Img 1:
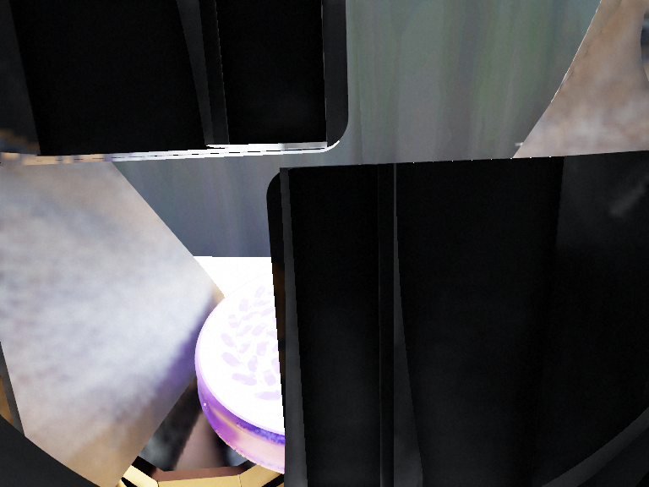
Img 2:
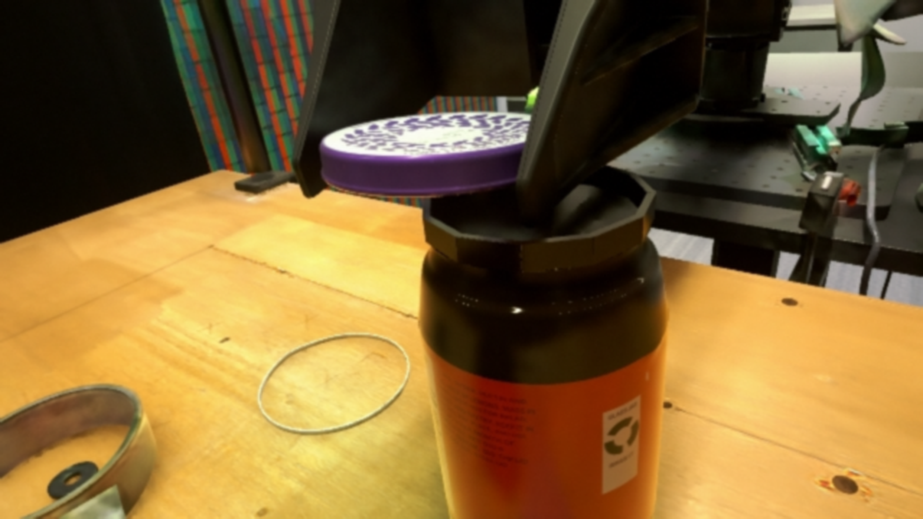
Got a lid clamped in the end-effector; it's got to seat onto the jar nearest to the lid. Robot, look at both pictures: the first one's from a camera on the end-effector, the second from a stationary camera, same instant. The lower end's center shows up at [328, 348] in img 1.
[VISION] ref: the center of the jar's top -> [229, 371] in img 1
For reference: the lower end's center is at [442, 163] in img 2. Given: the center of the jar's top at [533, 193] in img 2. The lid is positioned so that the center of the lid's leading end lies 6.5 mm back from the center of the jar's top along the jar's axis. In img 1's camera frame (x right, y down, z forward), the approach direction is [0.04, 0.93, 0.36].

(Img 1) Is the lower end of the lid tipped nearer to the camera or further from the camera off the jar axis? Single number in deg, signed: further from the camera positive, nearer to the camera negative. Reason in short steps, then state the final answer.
Lower end at [328, 348]
10 mm back along its center line: [327, 318]
If it were straight, that would be at [327, 316]
The difference has a component of 1.7 px nearer to the camera
At about 2.29 px/mm, that's 1.7 / 2.29 = 0.7 mm
Its top leans asin(0.7 / 10) = 4° that way, so its lower end points further from the camera
Answer: 4
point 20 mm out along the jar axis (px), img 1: [218, 308]
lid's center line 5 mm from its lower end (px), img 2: [441, 145]
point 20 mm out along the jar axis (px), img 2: [530, 117]
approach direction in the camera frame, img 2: [0.10, 0.89, 0.45]
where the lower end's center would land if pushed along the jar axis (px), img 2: [444, 185]
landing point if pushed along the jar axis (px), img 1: [329, 367]

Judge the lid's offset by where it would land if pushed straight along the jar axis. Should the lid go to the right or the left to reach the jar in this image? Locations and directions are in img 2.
The right

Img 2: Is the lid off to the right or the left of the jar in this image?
The left
